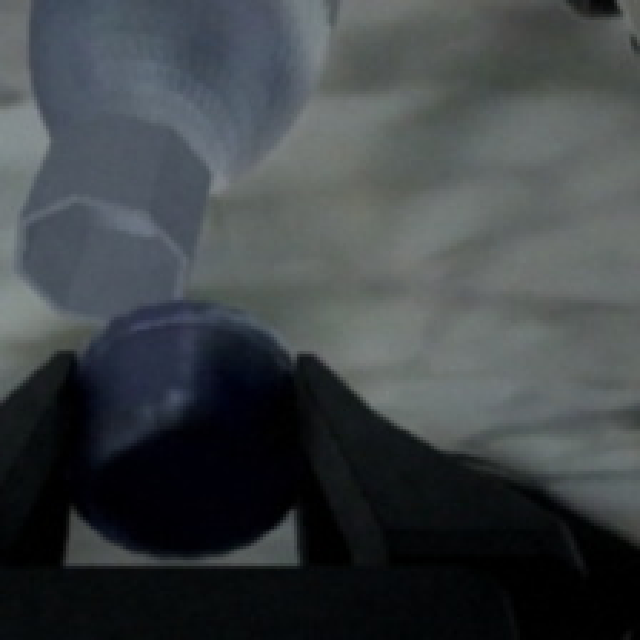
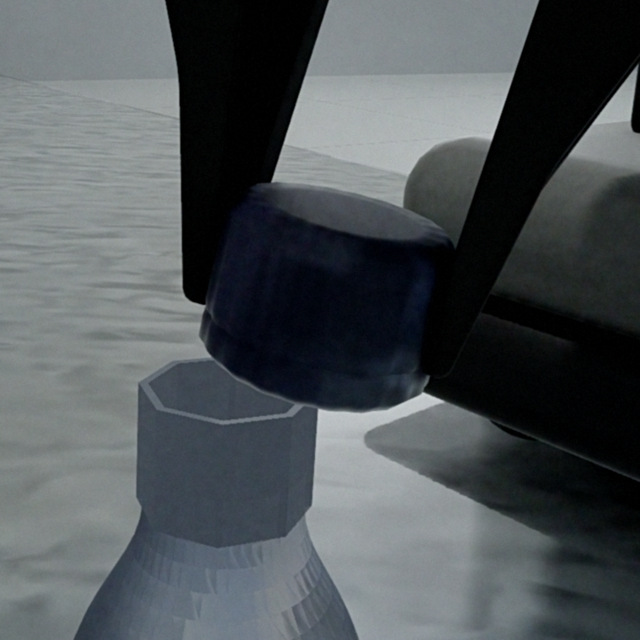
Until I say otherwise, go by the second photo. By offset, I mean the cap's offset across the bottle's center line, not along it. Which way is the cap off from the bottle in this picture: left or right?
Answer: right
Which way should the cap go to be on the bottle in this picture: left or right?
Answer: left
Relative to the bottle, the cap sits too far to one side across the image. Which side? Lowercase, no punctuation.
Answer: right
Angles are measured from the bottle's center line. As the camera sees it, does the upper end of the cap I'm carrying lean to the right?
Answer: Yes
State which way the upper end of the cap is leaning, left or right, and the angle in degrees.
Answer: Right, 9 degrees
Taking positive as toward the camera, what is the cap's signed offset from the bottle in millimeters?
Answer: +14.1 mm
